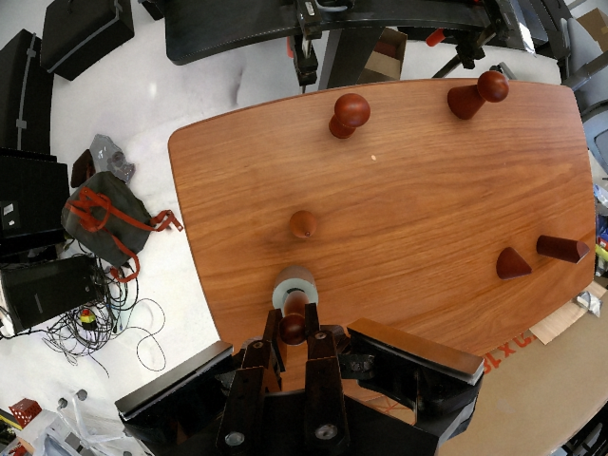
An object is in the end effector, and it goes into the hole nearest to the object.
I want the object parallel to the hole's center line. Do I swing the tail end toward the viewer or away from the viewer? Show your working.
If it were straight, the object would be seen about 21° from end-on
It's seen about 15° from end-on
Its tail end leans 21 - 15 = 6° toward the viewer, so its leading end points away from the viewer
=> Away
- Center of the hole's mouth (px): (295, 300)
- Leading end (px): (297, 301)
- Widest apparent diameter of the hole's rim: 26 px
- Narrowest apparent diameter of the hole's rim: 24 px
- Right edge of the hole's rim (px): (308, 299)
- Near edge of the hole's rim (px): (294, 287)
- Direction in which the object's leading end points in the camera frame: [0.01, 0.01, 1.00]
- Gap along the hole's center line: 2.7 mm
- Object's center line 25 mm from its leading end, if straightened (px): (298, 314)
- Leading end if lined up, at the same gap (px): (295, 301)
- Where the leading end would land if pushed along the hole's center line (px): (297, 299)
